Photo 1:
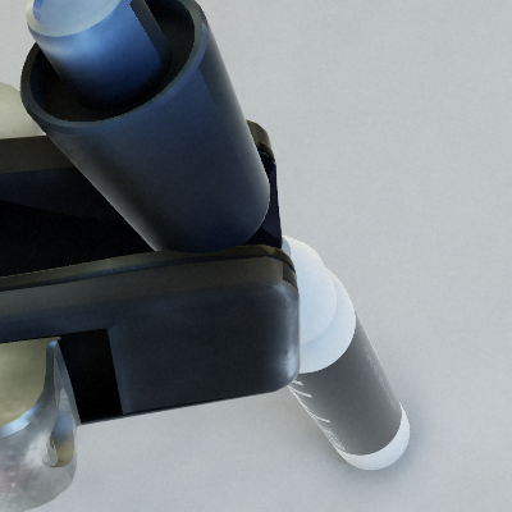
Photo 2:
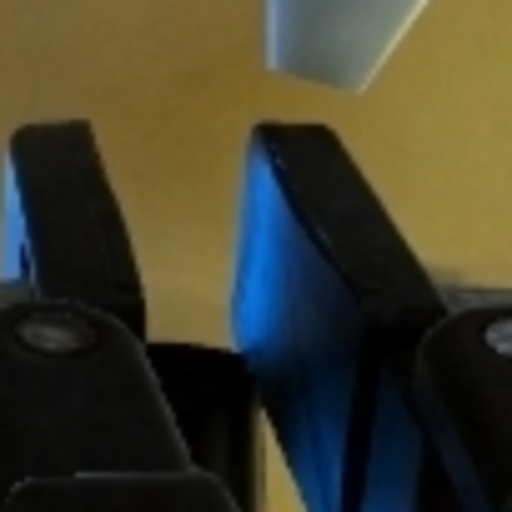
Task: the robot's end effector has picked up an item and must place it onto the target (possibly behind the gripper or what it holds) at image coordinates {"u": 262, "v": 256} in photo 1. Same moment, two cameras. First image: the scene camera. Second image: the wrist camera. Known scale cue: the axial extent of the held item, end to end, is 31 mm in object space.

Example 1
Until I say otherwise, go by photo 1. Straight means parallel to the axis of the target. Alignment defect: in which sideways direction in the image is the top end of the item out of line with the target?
Left
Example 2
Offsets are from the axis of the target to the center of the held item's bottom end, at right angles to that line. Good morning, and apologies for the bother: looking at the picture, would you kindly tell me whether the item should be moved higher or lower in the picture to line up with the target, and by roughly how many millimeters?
Higher, by 5 mm
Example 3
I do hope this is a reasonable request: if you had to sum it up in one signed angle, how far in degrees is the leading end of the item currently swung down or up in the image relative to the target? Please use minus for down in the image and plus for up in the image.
-13°
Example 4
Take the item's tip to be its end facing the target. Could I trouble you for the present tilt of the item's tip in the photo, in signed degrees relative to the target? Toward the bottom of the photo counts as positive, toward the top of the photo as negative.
+13°
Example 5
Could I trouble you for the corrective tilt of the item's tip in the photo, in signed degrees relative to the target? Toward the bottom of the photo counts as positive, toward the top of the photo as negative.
-13°
